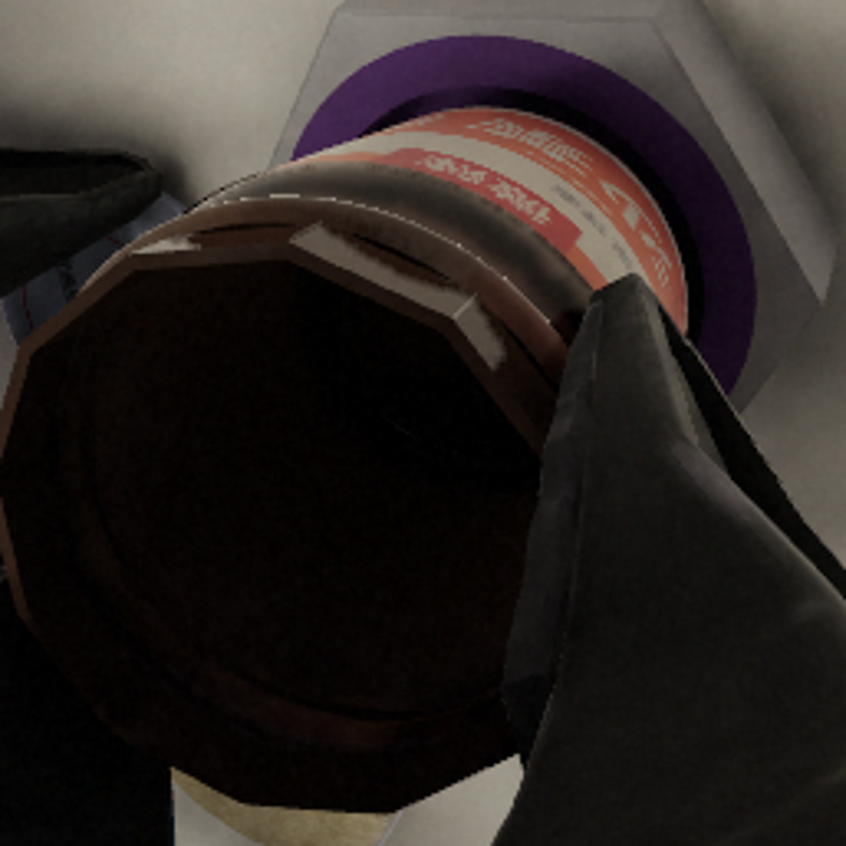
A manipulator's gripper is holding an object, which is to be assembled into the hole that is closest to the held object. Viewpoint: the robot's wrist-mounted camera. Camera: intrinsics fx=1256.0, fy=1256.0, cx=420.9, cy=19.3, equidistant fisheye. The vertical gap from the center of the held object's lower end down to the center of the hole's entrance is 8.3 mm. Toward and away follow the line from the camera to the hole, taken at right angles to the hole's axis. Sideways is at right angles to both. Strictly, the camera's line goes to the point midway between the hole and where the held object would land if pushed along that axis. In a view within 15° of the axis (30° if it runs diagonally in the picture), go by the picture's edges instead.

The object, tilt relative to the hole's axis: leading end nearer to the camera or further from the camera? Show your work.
If it were straight, the object would be seen about 36° from end-on
It's seen about 18° from end-on
Its back end leans 36 - 18 = 18° nearer to the camera, so its leading end points further from the camera
Final answer: Further
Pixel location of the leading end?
[490, 301]
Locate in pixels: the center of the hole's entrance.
[503, 278]
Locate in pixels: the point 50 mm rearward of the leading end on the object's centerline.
[405, 397]
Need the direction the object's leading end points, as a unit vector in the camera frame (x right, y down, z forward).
[0.25, -0.01, 0.97]
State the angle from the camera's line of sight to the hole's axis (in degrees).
35°
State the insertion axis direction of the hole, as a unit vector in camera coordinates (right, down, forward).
[0.40, -0.28, 0.87]
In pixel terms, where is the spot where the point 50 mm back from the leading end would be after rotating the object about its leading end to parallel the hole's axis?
[347, 484]
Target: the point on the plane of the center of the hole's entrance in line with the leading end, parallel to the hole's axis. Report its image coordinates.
[508, 277]
